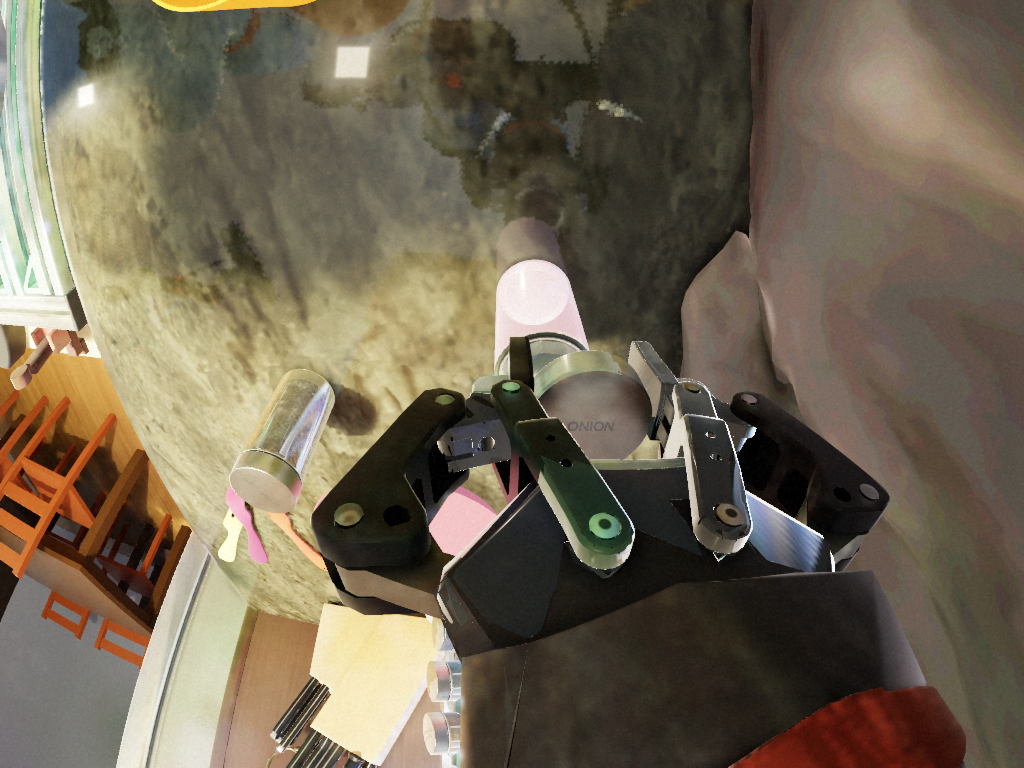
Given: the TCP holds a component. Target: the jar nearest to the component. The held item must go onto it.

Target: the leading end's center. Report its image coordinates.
(584, 404)

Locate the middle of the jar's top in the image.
(546, 390)

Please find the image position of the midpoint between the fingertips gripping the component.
(575, 361)

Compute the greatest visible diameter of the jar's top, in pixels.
90

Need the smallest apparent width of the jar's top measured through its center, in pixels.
69

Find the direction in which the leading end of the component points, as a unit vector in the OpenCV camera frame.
[-0.03, -0.53, 0.85]

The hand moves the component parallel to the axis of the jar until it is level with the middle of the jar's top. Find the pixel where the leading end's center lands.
(575, 365)

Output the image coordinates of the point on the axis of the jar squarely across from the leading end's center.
(551, 429)

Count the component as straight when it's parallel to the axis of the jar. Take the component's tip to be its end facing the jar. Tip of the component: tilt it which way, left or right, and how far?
2° to the right

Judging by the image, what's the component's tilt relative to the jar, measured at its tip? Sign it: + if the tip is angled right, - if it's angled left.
-2°

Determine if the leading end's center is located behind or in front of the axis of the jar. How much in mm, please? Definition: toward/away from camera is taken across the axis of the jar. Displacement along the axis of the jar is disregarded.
10.0 mm in front

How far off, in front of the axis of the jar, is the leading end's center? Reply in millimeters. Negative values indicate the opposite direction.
10.0

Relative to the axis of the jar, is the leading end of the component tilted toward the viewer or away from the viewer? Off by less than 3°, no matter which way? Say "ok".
away

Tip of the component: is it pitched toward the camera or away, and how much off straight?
Away, 6°

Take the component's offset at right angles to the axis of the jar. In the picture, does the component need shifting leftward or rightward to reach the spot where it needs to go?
It needs shifting leftward.

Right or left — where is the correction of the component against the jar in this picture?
Left
